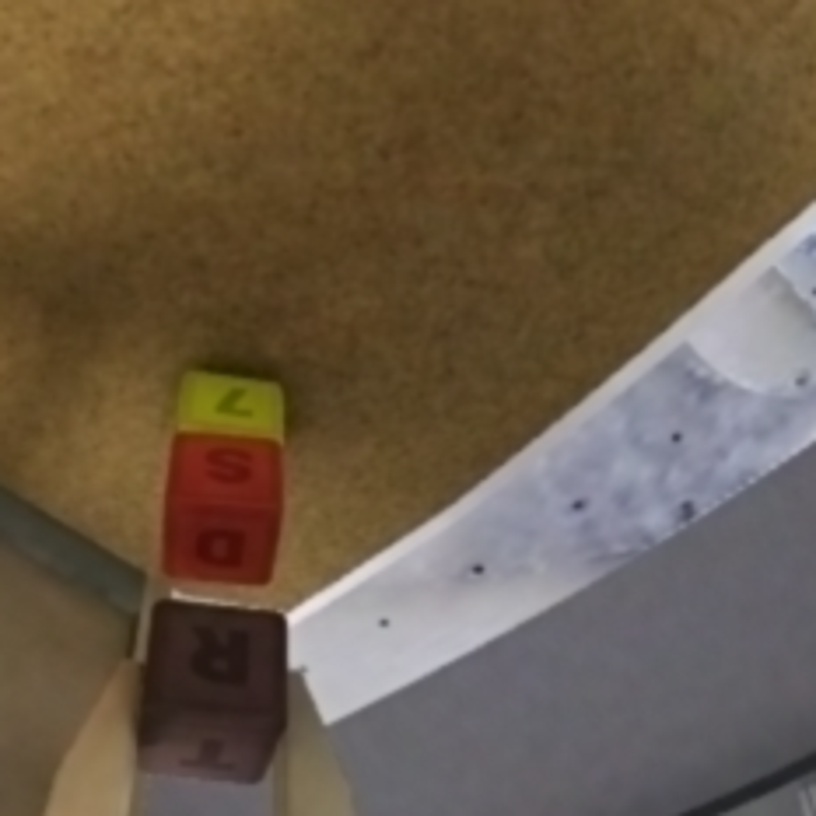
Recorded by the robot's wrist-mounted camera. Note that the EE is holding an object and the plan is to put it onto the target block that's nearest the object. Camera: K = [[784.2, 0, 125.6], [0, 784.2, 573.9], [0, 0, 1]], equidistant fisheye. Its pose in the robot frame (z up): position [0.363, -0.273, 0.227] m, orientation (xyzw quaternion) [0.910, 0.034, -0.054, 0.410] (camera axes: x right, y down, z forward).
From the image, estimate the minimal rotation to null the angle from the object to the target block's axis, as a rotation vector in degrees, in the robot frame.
[-2, -1, 0]
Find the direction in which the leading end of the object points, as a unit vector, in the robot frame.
[-0.01, 0.03, -1.00]
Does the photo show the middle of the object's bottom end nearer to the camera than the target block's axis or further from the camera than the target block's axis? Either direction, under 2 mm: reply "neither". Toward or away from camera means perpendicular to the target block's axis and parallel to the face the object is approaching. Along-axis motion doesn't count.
neither
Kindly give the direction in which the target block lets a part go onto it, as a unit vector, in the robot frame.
[0.00, 0.00, -1.00]
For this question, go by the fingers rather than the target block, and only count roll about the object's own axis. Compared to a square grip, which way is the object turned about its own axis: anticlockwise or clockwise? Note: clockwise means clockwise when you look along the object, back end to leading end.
clockwise
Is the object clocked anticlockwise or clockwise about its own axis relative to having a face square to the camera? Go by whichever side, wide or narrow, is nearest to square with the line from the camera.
clockwise
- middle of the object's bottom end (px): x=213, y=638
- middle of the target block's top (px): x=220, y=549
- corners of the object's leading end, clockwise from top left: x=155, y=592, x=287, y=607, x=263, y=678, x=146, y=665
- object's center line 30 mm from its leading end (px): x=206, y=739
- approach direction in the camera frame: [0.13, -0.74, 0.66]
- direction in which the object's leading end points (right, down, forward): [0.11, -0.76, 0.64]
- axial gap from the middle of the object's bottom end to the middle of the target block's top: 32.5 mm
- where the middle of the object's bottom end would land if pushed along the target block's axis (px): x=219, y=549
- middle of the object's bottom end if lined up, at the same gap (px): x=214, y=638
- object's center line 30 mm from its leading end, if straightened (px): x=205, y=736
